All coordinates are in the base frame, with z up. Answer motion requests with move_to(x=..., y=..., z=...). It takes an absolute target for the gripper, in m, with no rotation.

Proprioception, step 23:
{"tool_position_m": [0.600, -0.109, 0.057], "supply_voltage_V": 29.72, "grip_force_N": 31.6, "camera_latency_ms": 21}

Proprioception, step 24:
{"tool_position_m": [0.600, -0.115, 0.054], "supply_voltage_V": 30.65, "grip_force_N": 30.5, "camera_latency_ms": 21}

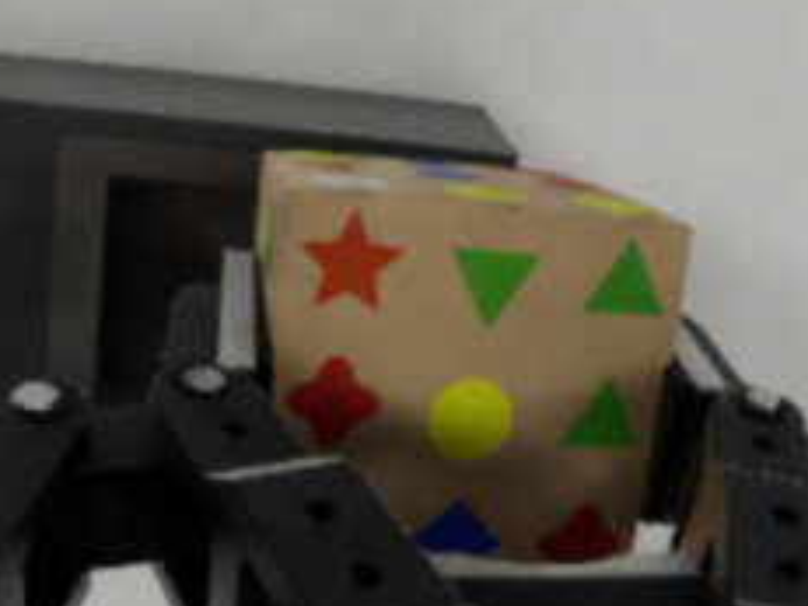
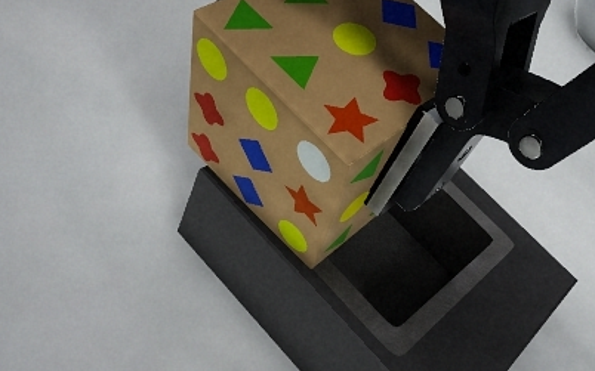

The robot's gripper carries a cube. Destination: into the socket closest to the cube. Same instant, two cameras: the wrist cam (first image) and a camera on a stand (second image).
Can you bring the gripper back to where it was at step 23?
move_to(x=0.600, y=-0.109, z=0.057)
